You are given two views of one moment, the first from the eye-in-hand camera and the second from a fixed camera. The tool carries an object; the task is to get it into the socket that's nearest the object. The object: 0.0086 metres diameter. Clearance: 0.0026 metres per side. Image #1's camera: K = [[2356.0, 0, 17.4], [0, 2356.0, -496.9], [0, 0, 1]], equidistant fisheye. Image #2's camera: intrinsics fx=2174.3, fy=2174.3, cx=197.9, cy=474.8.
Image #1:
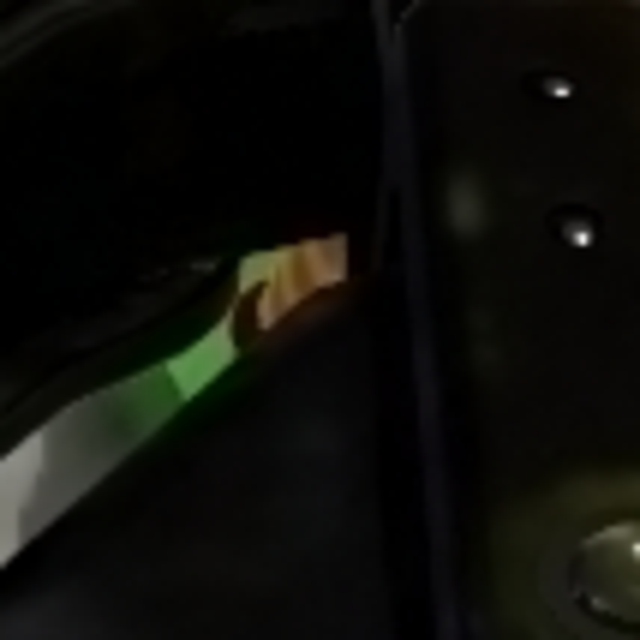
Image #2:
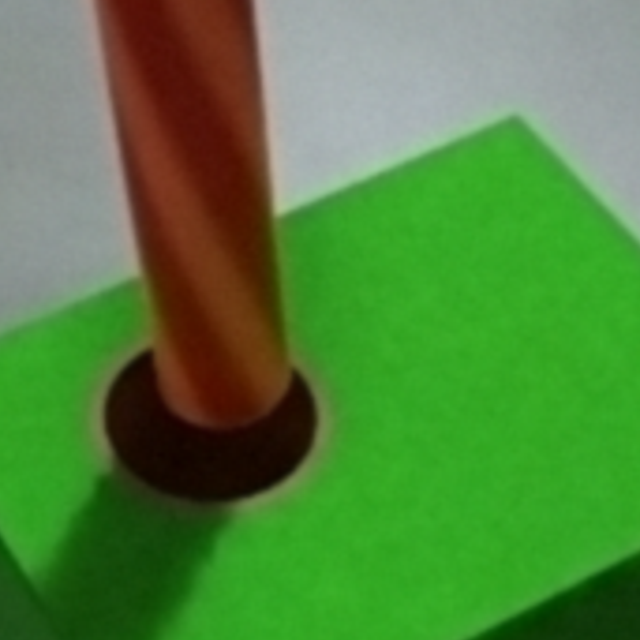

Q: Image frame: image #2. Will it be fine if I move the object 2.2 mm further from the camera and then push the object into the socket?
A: Not yet. That move goes the wrong way. Swing the object's back end 7° to the right and 3° nearer to the camera, pivoting on its leading end. Move the object 2.2 mm nearer to the camera. Then slide it straight in.
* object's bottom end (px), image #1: (289, 311)
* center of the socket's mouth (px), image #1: (280, 327)
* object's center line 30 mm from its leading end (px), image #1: (315, 260)
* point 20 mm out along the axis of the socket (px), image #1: (315, 305)
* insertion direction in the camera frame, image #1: [-0.12, 0.46, 0.88]
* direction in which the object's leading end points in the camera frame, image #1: [0.00, 0.52, 0.85]
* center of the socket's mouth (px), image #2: (210, 415)
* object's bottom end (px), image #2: (225, 381)
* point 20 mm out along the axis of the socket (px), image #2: (219, 199)
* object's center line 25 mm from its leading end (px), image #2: (184, 81)
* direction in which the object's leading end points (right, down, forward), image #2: [0.10, 0.64, 0.76]
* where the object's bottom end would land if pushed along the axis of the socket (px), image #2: (224, 389)
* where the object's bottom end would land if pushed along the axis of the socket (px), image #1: (287, 312)
